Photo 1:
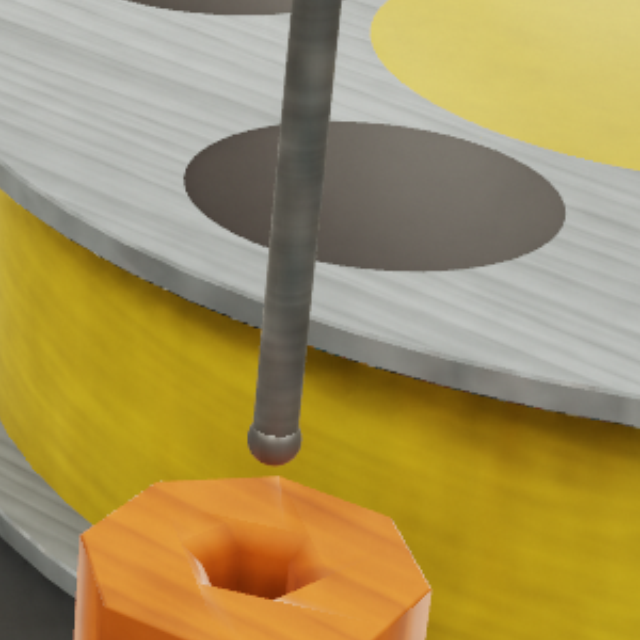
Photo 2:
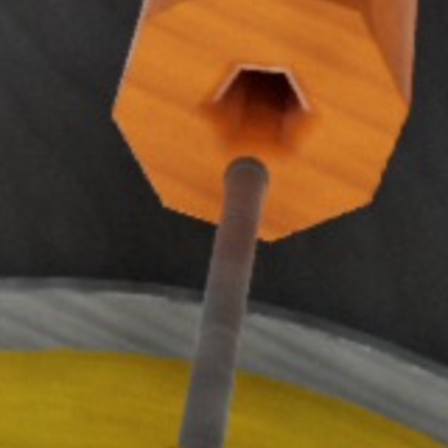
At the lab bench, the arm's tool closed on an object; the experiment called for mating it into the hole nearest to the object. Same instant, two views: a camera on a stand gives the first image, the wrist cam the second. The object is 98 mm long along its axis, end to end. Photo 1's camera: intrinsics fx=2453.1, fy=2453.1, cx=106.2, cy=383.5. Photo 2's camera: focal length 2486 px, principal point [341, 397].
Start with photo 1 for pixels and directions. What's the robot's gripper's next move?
Shift the object 1.4 mm towards the camera. Then guide it straight in.
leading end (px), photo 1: [272, 462]
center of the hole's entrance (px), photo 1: [254, 558]
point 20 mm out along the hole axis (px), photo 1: [280, 287]
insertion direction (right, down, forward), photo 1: [-0.05, 0.89, 0.46]
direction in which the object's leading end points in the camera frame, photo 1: [-0.05, 0.89, 0.46]
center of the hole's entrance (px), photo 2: [259, 112]
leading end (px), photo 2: [248, 168]
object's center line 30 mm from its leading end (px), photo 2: [211, 379]
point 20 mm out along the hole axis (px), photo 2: [237, 237]
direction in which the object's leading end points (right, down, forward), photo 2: [0.05, -0.55, 0.83]
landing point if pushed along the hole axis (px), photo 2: [255, 129]
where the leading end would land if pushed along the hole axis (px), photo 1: [263, 548]
